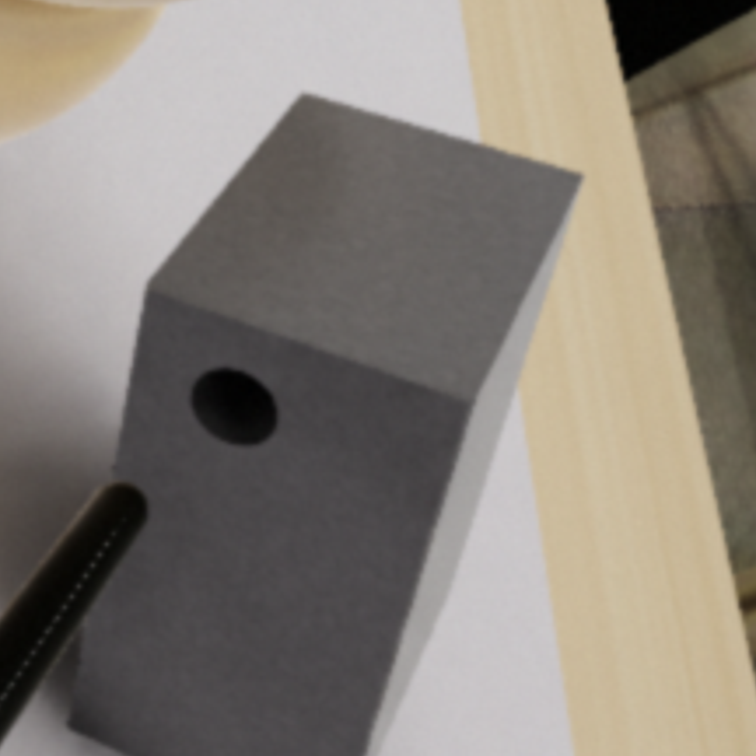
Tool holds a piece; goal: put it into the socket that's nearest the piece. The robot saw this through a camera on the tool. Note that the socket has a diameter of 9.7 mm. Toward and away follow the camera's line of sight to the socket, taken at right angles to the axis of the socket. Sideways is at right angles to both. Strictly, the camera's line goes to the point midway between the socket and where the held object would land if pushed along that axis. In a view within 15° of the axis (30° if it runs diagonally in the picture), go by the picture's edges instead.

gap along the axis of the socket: 25.0 mm
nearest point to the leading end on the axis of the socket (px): (145, 539)
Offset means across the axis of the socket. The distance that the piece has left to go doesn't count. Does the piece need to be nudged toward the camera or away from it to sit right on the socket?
Away from it
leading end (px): (131, 494)
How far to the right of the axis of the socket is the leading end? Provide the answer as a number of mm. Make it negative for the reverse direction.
-3.5
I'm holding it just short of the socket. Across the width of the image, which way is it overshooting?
To the left.
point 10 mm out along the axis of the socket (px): (200, 457)
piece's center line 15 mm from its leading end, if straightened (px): (67, 585)
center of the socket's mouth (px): (233, 407)
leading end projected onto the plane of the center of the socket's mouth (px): (221, 365)
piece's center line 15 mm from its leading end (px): (67, 584)
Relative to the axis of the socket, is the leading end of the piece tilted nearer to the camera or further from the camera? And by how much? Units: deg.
0°
